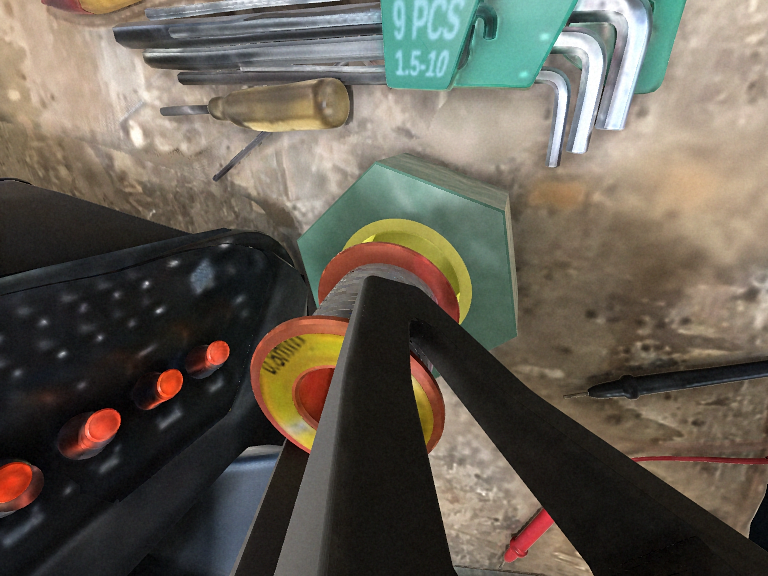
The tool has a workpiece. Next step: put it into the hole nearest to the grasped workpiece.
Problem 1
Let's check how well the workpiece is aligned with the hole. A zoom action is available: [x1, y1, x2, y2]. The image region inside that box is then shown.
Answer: [310, 120, 570, 380]
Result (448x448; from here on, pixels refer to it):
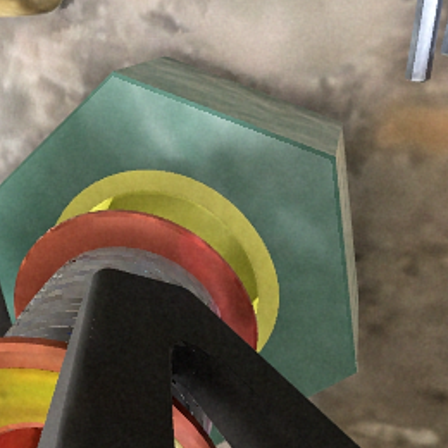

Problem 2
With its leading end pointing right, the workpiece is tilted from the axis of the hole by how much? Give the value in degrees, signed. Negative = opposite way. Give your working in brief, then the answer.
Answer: Leading end at [133, 320]
10 mm back along its center line: [119, 350]
If it were straight, that would be at [115, 345]
The difference has a component of 3.8 px right
At about 5.41 px/mm, that's 3.8 / 5.41 = 0.7 mm
Its tail end leans asin(0.7 / 10) = 4° that way, so its leading end points left
Final answer: -4

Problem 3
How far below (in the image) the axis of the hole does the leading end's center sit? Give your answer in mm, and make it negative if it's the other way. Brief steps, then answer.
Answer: Leading end at [133, 320], hole at [156, 286]
Gap along the axis ≈ 32.4 mm
Pushed straight in, it lands at [176, 260]
Its miss has a component of 29.0 px up in the image
Scale that way ≈ 3.88 px/mm
Offset = 29.0 / 3.88 = 7.5 mm
Final answer: -7.5

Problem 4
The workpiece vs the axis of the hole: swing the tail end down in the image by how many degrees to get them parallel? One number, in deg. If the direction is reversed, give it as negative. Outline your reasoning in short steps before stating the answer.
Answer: Leading end at [133, 320]
10 mm back along its center line: [119, 350]
If it were straight, that would be at [115, 345]
The difference has a component of 5.0 px down in the image
At about 4.94 px/mm, that's 5.0 / 4.94 = 1.0 mm
Its tail end leans asin(1.0 / 10) = 6° that way, so its leading end points up in the image
Final answer: -6

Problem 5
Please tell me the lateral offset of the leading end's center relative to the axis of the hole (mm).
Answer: 8.8 mm
